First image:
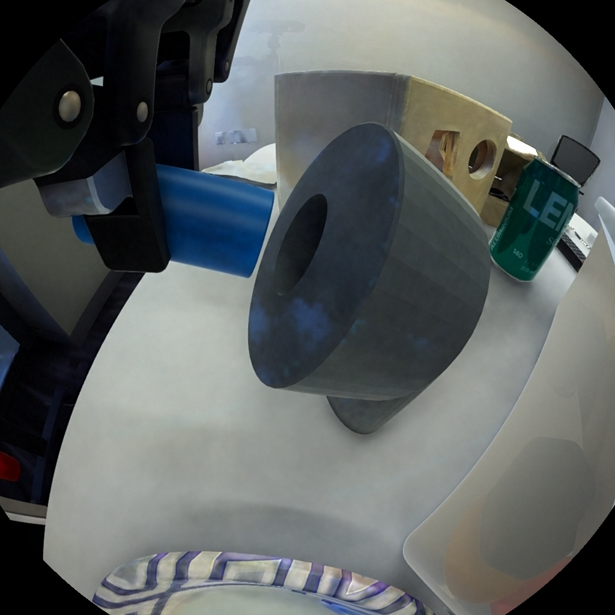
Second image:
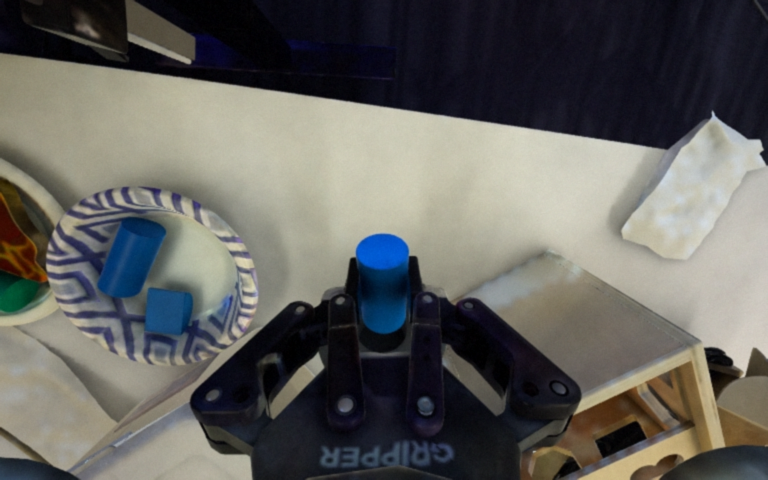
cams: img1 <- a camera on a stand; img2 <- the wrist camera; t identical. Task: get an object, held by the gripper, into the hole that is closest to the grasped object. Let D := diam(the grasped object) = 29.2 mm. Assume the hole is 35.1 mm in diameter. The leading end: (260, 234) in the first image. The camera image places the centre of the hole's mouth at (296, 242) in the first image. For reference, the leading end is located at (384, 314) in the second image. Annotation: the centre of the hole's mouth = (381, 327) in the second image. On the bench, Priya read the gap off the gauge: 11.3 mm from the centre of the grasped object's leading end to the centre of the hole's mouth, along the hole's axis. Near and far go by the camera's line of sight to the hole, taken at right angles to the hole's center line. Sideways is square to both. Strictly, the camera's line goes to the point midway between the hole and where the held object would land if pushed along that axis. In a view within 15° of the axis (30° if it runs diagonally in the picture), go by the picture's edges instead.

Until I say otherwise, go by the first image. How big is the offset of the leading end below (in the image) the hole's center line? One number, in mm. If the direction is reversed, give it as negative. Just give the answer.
2
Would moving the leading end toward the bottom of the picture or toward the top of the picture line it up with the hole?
up
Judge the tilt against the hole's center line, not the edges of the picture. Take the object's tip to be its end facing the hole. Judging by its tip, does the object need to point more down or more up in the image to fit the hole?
down
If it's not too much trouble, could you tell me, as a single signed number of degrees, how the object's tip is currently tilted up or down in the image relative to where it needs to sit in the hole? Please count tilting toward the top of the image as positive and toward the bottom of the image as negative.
+6°
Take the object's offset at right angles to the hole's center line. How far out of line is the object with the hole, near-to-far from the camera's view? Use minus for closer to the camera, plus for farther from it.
+4 mm
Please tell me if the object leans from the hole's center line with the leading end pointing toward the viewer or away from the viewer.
toward
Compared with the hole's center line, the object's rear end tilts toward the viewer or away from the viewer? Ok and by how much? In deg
4° away
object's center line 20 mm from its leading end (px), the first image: (200, 219)
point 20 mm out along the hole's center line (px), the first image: (238, 219)
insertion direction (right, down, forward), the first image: [0.86, 0.28, 0.43]
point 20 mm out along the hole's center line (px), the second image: (381, 313)
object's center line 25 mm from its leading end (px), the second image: (383, 290)
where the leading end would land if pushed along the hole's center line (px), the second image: (384, 322)
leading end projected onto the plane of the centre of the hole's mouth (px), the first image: (291, 247)
